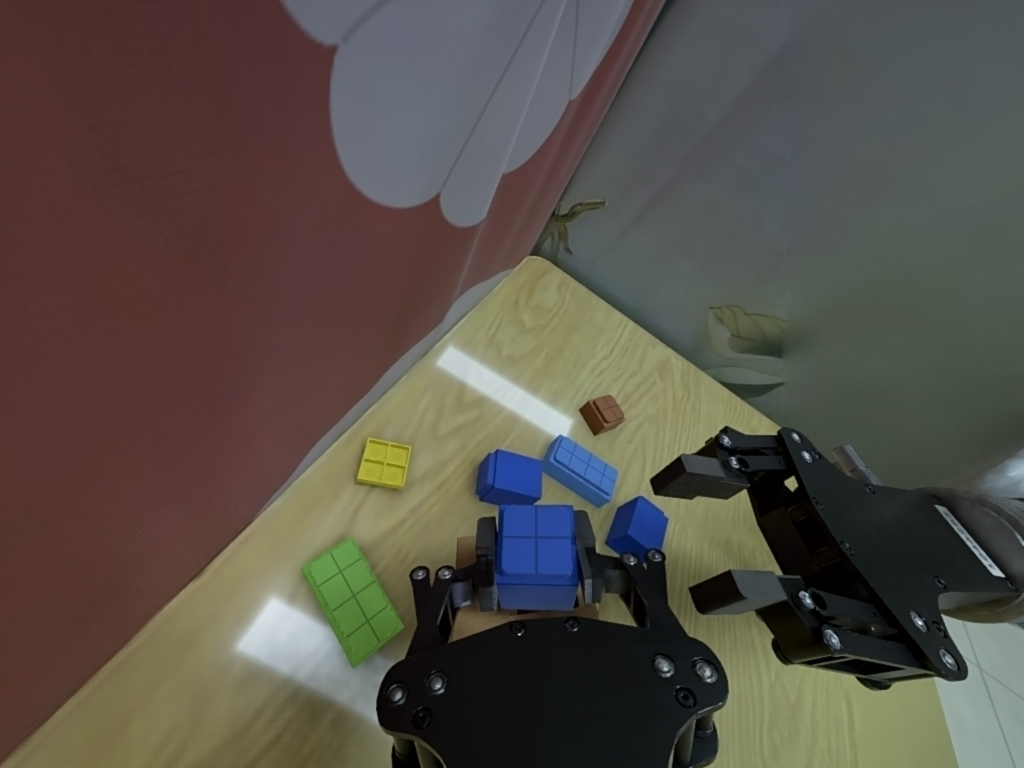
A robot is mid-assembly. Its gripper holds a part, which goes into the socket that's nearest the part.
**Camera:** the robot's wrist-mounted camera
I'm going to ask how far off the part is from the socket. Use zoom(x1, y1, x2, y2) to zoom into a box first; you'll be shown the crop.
zoom(410, 450, 630, 670)
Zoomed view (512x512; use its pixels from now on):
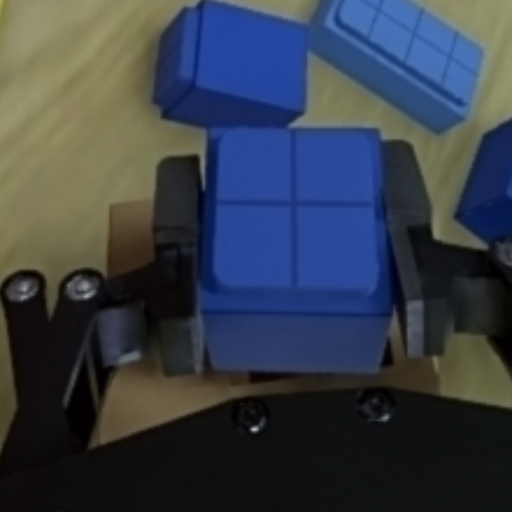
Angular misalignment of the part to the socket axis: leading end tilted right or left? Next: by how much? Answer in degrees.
left, 6°
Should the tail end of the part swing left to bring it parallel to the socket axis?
yes
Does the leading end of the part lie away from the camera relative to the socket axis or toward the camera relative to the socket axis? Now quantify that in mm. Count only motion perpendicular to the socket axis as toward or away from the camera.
toward, 4 mm
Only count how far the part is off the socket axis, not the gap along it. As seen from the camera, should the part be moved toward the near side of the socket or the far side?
far
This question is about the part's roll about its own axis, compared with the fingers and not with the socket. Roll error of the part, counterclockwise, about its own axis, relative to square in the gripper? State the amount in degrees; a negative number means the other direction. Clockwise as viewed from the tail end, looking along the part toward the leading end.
-5
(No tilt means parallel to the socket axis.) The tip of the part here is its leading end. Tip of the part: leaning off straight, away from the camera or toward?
Away
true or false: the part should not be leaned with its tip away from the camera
true
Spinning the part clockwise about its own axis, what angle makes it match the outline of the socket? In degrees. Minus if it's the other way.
-6
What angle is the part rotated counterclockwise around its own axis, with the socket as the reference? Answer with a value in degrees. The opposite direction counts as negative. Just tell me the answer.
-6
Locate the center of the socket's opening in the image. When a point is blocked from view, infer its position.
(302,291)
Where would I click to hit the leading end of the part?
(294,283)
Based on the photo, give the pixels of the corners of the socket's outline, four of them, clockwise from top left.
(223,226), (367,205), (394,365), (229,386)
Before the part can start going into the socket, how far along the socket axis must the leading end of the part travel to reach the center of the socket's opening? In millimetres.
14 mm
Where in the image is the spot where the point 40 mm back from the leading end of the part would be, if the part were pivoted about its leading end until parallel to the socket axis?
(260,184)
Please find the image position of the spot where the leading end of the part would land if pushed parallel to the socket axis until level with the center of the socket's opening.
(304,312)
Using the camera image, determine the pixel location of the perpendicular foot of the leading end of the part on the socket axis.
(292,262)
